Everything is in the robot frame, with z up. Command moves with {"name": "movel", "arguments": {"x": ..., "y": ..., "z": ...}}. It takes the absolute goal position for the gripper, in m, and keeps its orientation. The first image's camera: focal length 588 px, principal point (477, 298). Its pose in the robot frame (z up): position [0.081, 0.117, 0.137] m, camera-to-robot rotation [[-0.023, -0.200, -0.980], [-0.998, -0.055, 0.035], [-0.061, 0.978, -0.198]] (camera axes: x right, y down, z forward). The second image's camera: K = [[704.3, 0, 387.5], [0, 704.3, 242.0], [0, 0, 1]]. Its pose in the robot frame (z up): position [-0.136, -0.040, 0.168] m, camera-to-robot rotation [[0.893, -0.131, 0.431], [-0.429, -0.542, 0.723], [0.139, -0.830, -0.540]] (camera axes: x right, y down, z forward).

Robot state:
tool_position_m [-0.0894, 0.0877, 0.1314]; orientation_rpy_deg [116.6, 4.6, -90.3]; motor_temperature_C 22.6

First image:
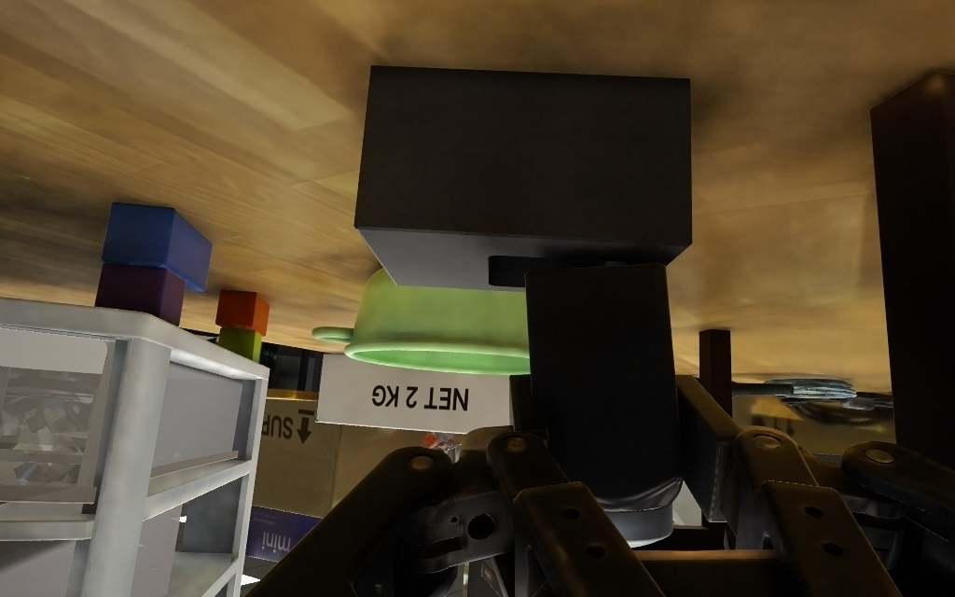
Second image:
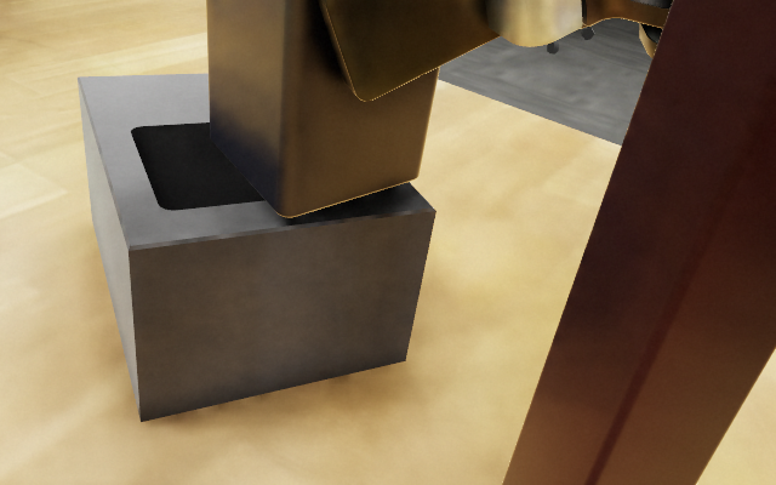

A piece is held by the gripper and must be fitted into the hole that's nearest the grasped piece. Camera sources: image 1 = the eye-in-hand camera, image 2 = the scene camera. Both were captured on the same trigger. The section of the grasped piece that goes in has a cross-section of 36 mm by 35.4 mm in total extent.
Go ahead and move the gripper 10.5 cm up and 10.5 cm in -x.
{"name": "movel", "arguments": {"x": -0.1944, "y": 0.0877, "z": 0.2364}}
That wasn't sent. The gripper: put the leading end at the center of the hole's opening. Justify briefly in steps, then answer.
Now at [-0.0894, 0.0877, 0.1314]
Move by [-0.0157, 0.0105, -0.0042]
x: -0.0894 - 0.0157 = -0.1051
y: 0.0877 + 0.0105 = 0.0982
z: 0.1314 - 0.0042 = 0.1272
Answer: {"name": "movel", "arguments": {"x": -0.1051, "y": 0.0982, "z": 0.1272}}
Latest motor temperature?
22.6 C
